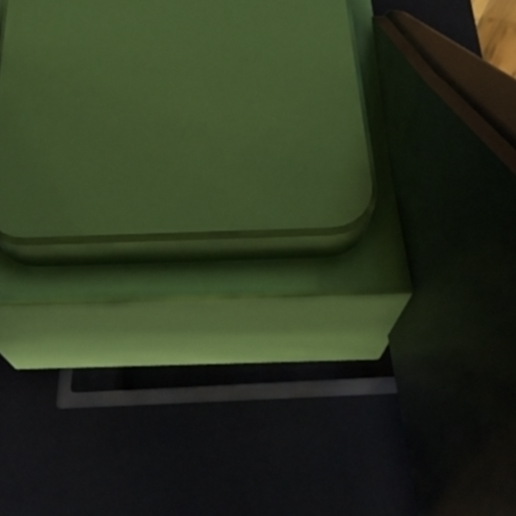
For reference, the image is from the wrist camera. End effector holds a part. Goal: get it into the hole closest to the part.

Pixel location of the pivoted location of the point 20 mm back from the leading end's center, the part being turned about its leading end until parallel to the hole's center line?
[112, 89]
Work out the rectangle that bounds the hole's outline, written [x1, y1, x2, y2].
[69, 69, 404, 393]
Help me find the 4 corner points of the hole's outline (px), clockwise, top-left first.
[96, 110], [369, 69], [404, 376], [69, 393]
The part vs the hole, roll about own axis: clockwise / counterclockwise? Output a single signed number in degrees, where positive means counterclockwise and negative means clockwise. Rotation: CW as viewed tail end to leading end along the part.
+2
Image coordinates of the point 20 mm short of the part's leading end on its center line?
[179, 90]
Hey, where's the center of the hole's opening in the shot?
[227, 223]
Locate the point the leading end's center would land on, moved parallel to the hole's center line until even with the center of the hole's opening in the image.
[235, 252]
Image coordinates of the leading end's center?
[191, 194]
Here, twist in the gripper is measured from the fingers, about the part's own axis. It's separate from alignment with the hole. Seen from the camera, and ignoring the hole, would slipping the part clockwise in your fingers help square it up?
Yes
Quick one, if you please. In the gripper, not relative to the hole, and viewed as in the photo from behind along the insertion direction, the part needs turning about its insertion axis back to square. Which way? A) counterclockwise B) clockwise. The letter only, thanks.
B
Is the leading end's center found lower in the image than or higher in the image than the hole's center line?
Lower
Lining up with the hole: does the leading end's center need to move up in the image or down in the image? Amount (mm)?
Up, 3.6 mm
